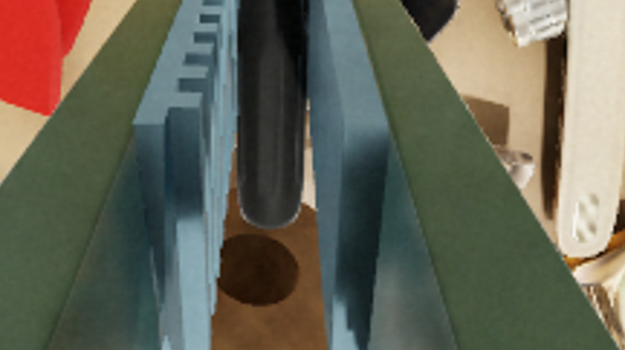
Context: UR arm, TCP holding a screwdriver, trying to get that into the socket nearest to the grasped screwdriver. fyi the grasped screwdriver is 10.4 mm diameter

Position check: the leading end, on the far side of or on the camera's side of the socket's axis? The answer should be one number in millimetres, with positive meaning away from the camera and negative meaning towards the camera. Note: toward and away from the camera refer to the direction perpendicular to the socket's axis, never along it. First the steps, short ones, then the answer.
Leading end at [270, 212], socket at [255, 267]
Gap along the axis ≈ 11.1 mm
Pushed straight in, it lands at [258, 265]
Its miss has a component of 2.3 px away from the camera
Scale that way ≈ 4.76 px/mm
Offset = 2.3 / 4.76 = 0.5 mm
Final answer: 0.5
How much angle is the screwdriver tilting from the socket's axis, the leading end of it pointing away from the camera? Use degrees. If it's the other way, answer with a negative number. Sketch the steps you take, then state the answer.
If it were straight, the screwdriver would be seen about 49° from end-on
It's seen about 48° from end-on
Its back end leans 49 - 48 = 1° towards the camera, so its leading end points away from the camera
Final answer: 1
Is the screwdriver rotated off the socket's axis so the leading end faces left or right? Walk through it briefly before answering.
Leading end at [270, 212]
30 mm back along its center line: [270, 40]
If it were straight, that would be at [307, 43]
The difference has a component of 36.5 px left
At about 7.26 px/mm, that's 36.5 / 7.26 = 5.0 mm
Its back end leans asin(5.0 / 30) = 10° that way, so its leading end points right
Final answer: right
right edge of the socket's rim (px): [299, 277]
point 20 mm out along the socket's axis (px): [276, 168]
